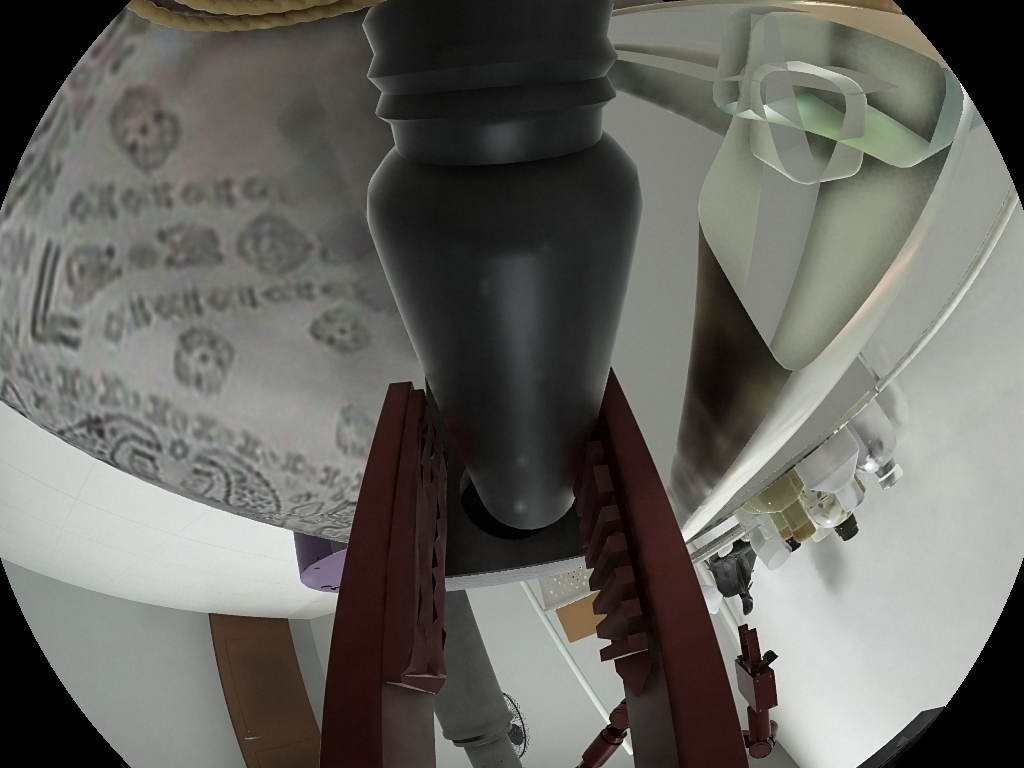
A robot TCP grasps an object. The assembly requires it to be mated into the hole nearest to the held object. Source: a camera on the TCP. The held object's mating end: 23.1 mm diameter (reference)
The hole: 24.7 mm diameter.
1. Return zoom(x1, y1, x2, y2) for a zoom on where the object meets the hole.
zoom(270, 80, 850, 660)
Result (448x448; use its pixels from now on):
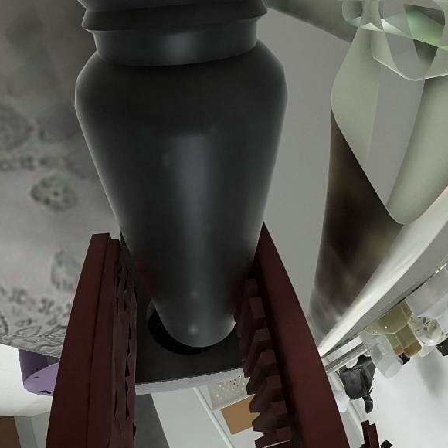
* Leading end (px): (199, 311)
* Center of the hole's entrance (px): (186, 317)
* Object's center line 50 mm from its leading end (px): (191, 199)
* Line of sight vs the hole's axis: 24°
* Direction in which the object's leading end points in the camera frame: [0.06, 0.57, 0.82]
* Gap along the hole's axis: 4.5 mm
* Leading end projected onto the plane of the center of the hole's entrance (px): (197, 317)

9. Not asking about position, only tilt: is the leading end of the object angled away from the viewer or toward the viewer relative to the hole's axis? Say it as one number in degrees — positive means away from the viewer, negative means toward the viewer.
8

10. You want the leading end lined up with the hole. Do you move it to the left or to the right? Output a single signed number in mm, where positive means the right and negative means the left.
-3.3

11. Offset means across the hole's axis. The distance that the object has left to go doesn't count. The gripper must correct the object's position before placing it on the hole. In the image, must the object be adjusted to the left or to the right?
To the left

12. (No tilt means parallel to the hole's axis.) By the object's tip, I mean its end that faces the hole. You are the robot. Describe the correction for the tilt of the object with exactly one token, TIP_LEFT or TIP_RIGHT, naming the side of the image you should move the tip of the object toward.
TIP_LEFT

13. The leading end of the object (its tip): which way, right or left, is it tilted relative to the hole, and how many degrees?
Right, 9°

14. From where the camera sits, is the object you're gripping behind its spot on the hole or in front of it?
Behind

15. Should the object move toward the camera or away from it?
toward
